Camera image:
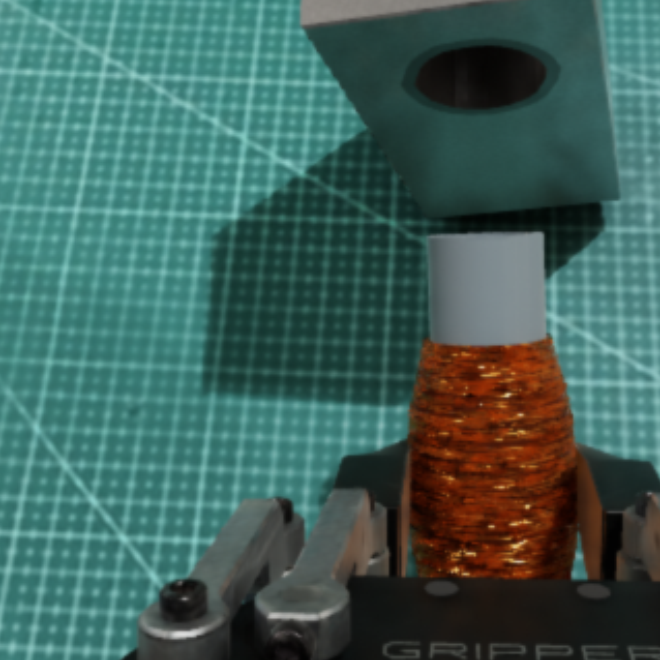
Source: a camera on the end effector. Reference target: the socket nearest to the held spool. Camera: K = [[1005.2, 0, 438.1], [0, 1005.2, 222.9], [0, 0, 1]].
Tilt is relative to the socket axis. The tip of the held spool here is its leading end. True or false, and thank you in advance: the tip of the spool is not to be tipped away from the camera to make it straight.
False
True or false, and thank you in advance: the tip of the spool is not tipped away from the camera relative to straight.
True
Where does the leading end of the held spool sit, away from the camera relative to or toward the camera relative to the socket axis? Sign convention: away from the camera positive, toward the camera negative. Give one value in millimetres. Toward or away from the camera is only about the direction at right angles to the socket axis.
-0.1
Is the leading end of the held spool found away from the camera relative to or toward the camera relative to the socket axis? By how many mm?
Toward, 0.1 mm
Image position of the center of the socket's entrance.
(480, 79)
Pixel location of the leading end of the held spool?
(484, 234)
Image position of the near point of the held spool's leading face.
(484, 236)
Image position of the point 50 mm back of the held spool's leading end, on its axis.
(491, 468)
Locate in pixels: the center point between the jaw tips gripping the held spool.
(490, 451)
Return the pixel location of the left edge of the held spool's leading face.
(426, 235)
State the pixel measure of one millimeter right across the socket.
4.4
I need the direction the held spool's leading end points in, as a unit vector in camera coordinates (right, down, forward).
[-0.03, -1.00, -0.02]
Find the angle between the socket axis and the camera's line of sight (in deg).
62 deg
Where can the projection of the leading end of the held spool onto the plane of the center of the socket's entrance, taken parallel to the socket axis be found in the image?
(478, 78)
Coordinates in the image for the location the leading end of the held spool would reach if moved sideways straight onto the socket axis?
(486, 234)
